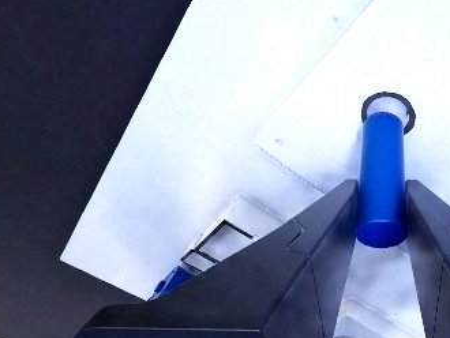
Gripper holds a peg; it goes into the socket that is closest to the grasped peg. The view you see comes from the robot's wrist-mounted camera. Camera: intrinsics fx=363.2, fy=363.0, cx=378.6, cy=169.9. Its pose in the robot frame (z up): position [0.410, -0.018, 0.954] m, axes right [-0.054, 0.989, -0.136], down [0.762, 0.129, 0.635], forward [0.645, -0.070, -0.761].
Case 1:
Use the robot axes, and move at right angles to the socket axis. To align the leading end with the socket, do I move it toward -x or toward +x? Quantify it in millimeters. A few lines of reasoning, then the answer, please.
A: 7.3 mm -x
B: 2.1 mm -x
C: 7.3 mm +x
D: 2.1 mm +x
Move to the right ≈ 0.8 mm, along [0.13, 0.99, 0.00]
Move away from the viewer ≈ -2.2 mm, along [0.99, -0.13, 0.00]
x: 0.8 × 0.13 + -2.2 × 0.99 = -2.1 mm
Answer: B

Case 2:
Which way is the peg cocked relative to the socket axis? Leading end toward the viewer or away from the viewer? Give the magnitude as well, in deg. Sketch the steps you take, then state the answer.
If it were straight, the peg would be seen about 34° from end-on
It's seen about 41° from end-on
Its tail end leans 41 - 34 = 7° away from the viewer, so its leading end points toward the viewer
Answer: 7 degrees toward

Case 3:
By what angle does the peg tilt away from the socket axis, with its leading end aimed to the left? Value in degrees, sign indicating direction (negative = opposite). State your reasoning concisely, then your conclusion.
Leading end at (382, 127)
30 mm back along its center line: (382, 186)
If it were straight, that would be at (371, 176)
The difference has a component of 13.3 px to the right
At about 3.0 px/mm, that's 13.3 / 3.0 = 4.4 mm
Its tail end leans asin(4.4 / 30) = 8° that way, so its leading end points to the left
Answer: +8

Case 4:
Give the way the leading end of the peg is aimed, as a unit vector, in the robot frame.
[-0.14, -0.13, -0.98]

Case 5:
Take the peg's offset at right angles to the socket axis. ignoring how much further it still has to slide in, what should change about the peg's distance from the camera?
make it closer

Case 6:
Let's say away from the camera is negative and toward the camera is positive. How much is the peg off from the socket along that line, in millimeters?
-2.2 mm

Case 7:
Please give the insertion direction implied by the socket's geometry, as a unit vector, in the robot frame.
[0.00, 0.00, -1.00]

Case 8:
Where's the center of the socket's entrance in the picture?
(387, 116)

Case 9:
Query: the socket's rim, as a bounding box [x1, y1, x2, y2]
[366, 97, 408, 134]

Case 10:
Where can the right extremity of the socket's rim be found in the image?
(408, 121)

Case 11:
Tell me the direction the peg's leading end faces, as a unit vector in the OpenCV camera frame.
[0.01, -0.75, 0.67]

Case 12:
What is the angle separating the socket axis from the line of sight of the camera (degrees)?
32

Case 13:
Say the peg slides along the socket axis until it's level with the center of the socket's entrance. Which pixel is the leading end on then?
(384, 120)
